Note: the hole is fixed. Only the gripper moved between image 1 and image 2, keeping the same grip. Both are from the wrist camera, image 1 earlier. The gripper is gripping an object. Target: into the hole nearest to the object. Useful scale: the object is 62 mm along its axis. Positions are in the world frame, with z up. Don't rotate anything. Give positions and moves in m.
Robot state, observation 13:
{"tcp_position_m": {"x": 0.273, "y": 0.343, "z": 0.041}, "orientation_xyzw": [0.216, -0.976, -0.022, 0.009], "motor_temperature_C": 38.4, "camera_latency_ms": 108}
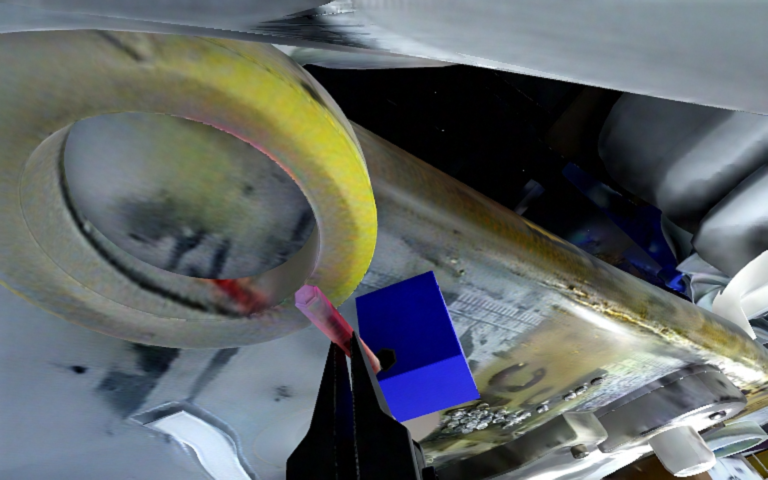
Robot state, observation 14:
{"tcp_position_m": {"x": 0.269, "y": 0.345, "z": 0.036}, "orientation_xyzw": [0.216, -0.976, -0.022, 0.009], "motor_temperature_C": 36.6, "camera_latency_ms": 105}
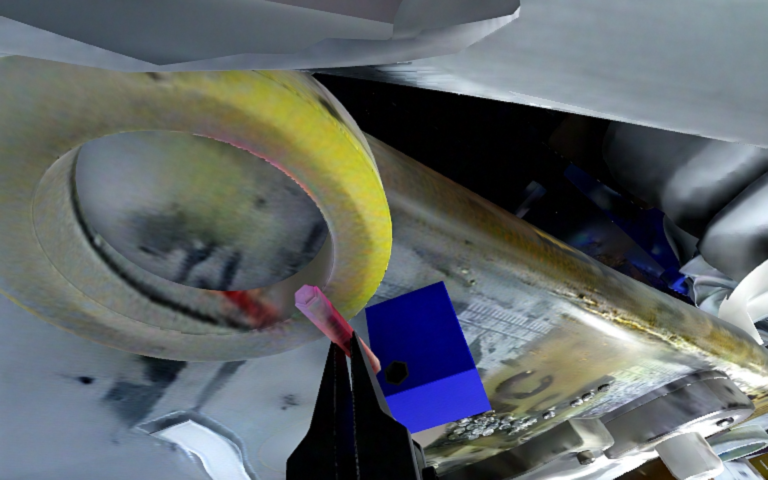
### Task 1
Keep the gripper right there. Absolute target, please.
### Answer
{"x": 0.269, "y": 0.345, "z": 0.036}
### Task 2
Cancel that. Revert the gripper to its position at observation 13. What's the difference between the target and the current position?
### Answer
{"x": 0.004, "y": -0.002, "z": 0.005}
